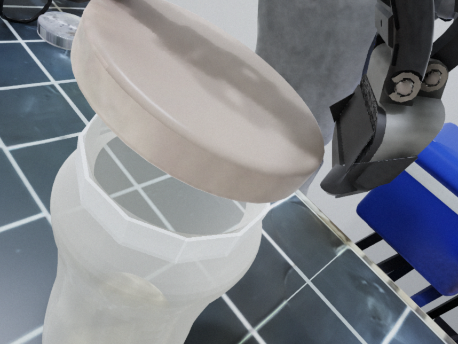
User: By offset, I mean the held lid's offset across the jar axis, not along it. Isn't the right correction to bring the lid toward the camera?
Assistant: Yes
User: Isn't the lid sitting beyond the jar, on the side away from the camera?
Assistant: Yes
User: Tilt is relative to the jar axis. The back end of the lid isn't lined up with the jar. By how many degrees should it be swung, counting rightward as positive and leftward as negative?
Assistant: -10°
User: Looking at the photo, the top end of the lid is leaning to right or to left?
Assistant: right
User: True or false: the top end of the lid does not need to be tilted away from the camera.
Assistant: True
